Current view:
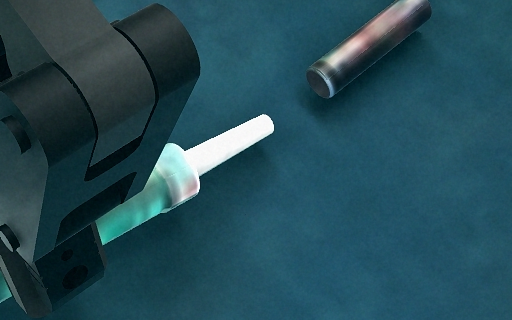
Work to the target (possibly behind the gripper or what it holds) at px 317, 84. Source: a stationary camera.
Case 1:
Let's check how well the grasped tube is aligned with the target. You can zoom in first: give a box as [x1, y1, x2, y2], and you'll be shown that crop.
[190, 0, 380, 190]
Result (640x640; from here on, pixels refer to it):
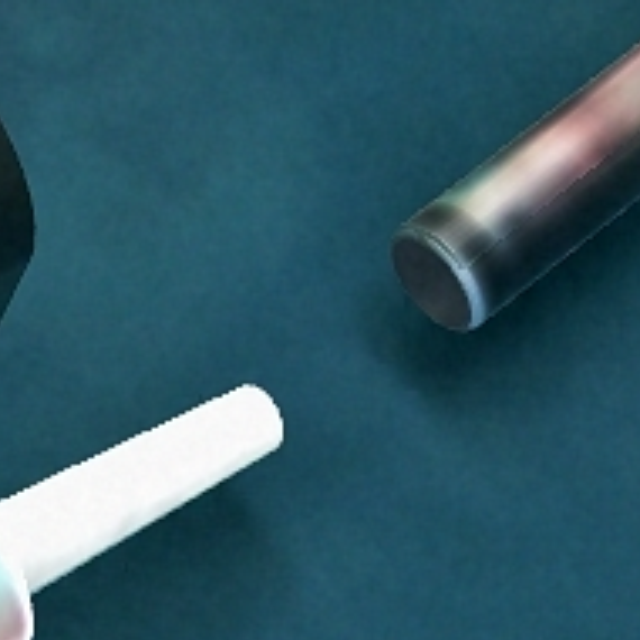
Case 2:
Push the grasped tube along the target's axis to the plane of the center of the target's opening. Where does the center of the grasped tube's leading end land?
(431, 283)
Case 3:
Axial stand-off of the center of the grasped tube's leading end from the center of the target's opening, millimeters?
20 mm
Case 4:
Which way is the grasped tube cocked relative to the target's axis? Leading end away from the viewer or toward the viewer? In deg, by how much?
12° away
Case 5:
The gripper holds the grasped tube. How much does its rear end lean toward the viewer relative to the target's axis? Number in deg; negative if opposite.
+12
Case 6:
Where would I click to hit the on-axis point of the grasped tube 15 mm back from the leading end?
(124, 489)
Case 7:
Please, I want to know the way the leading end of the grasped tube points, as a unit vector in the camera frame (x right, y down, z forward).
[0.75, -0.42, 0.52]
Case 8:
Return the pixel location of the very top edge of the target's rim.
(397, 241)
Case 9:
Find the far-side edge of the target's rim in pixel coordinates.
(411, 297)
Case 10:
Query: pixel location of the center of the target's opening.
(430, 283)
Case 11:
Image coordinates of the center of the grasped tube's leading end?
(259, 417)
